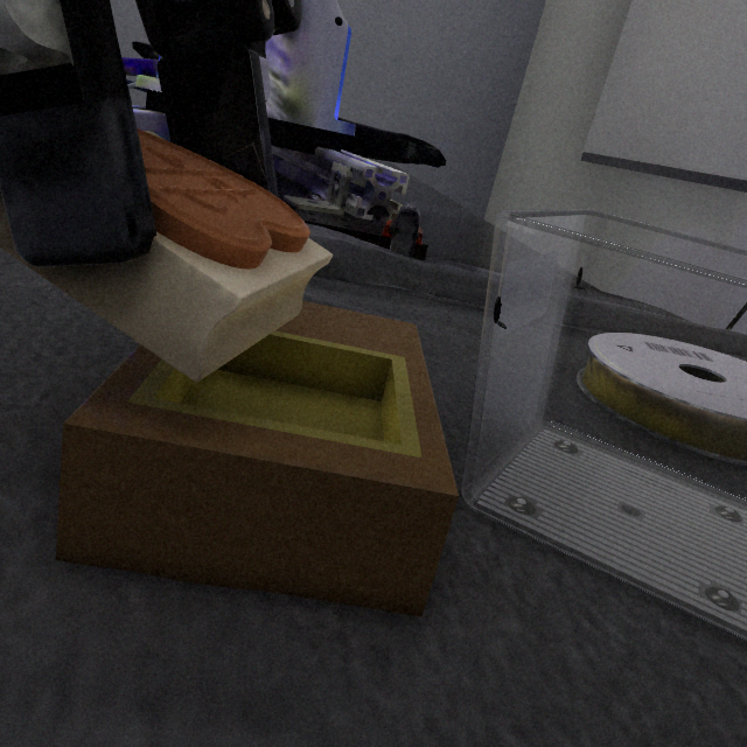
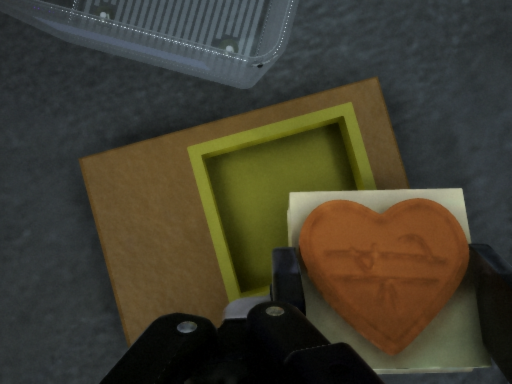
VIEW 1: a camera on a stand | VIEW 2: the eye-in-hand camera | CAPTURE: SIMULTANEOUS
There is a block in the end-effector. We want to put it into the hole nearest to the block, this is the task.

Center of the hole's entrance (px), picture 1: (292, 375)
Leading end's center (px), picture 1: (153, 273)
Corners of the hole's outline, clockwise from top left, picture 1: (209, 322), (391, 359), (401, 445), (153, 397)
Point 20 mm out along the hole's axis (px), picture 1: (307, 296)
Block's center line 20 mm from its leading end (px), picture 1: (194, 187)
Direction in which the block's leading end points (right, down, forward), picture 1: [-0.52, 0.77, 0.38]
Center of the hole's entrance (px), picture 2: (292, 206)
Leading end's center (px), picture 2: (373, 287)
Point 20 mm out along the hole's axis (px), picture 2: (296, 204)
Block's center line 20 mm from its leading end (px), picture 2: (386, 271)
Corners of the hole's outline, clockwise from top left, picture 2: (200, 154), (343, 115), (384, 257), (240, 298)
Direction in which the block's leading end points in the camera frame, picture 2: [0.01, 0.37, 0.93]
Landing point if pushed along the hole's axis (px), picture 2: (360, 280)
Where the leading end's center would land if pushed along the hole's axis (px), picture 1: (143, 374)
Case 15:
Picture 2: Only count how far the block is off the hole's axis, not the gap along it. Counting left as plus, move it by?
23.4 mm
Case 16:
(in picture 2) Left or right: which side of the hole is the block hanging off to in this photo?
right
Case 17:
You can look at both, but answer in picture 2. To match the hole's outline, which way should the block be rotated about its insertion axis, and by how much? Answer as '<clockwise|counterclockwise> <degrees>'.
counterclockwise 14
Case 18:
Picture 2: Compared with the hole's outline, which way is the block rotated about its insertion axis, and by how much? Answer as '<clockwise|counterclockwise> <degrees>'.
clockwise 14
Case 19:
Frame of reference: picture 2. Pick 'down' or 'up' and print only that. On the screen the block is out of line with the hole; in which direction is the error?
down
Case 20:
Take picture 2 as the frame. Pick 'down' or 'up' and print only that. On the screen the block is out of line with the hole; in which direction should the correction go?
up
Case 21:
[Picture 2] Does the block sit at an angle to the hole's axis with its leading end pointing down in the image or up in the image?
Down
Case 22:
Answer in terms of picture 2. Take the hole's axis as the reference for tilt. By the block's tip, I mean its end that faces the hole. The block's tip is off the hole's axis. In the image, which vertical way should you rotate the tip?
Up
